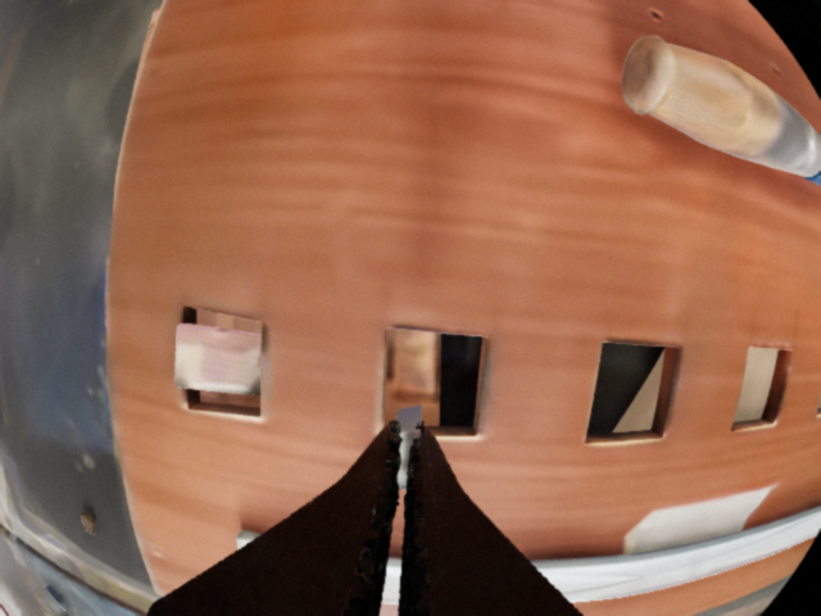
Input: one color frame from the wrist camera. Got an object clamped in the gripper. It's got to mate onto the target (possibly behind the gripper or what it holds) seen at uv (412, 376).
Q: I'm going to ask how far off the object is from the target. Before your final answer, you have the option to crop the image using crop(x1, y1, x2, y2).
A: crop(230, 270, 490, 530)
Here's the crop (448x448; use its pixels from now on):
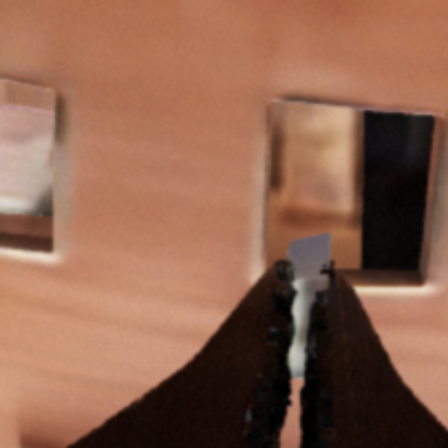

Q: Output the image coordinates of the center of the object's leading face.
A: (306, 280)

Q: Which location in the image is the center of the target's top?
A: (314, 184)

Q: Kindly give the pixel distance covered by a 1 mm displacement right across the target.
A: 5.2

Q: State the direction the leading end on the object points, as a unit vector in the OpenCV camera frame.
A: [0.05, -0.28, 0.96]

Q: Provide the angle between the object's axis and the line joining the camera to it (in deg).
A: 35

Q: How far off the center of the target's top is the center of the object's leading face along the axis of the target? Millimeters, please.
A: Hard to tell when looking along the axis: roughly 24 to 39 mm. A look from the side would help.

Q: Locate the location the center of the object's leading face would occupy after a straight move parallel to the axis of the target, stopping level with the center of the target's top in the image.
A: (311, 221)

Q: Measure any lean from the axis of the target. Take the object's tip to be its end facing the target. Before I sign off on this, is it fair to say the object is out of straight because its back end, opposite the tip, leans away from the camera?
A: Yes

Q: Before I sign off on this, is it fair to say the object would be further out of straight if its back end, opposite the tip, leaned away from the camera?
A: Yes

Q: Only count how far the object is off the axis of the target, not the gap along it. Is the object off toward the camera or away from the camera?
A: away from the camera

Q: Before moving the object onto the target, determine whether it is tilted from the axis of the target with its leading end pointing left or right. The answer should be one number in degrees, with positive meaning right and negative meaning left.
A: 0
